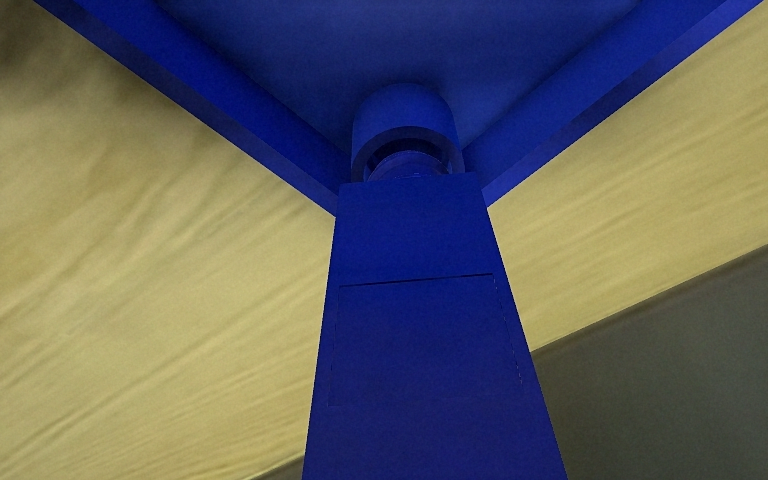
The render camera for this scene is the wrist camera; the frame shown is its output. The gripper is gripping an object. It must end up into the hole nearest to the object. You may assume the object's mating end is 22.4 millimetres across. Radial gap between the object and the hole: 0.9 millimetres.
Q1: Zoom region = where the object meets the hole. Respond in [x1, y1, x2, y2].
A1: [200, 60, 620, 480]
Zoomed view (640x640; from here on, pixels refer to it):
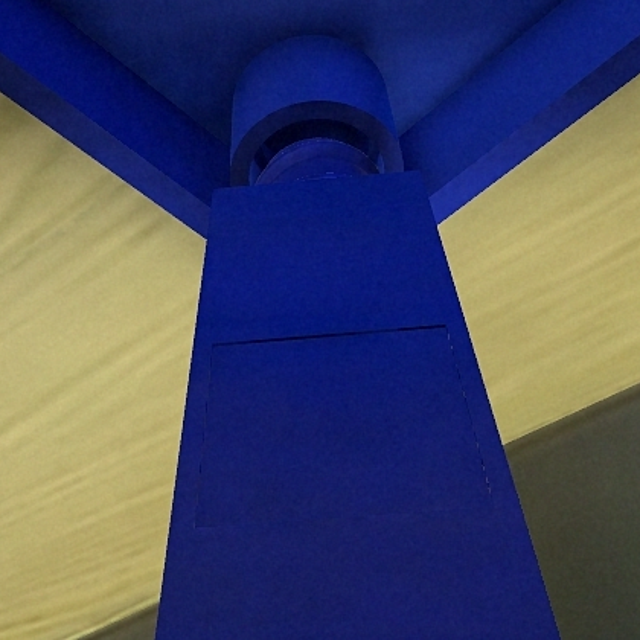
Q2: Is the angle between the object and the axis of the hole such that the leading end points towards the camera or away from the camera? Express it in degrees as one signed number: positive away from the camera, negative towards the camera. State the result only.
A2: 7
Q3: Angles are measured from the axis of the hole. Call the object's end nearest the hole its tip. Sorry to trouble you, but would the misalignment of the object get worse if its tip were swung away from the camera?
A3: Yes
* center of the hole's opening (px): (316, 177)
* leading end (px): (318, 189)
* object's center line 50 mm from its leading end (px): (333, 373)
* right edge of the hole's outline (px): (384, 171)
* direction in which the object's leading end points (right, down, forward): [0.00, -0.55, 0.84]
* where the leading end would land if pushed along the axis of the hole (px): (316, 167)
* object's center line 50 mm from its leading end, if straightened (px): (338, 408)
